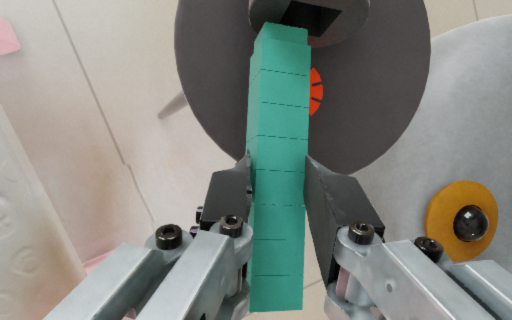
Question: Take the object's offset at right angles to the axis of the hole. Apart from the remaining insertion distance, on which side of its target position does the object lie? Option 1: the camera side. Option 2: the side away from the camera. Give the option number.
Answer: 2
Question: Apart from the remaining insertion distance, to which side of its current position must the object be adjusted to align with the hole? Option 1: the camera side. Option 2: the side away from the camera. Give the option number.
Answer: 1
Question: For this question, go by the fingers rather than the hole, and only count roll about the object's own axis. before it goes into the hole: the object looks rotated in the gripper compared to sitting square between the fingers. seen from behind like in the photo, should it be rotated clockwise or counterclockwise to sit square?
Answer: counterclockwise
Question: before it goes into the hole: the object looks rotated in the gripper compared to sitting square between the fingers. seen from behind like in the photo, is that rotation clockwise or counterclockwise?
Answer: clockwise
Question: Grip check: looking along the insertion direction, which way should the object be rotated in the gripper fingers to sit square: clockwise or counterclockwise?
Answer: Counterclockwise
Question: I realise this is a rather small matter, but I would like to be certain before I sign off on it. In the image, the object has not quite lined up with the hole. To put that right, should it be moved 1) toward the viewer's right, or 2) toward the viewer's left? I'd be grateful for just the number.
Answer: 1
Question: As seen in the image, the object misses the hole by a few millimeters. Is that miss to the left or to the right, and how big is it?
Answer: To the left, 11.3 mm
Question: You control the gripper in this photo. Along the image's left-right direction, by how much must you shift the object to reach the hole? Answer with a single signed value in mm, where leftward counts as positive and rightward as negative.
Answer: -11.3 mm
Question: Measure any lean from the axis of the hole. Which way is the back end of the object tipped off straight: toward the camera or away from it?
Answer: The back end is tipped away from the camera.
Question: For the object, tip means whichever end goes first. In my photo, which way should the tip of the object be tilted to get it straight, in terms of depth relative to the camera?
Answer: Away from the camera
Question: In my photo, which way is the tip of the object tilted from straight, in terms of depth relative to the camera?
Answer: Toward the camera
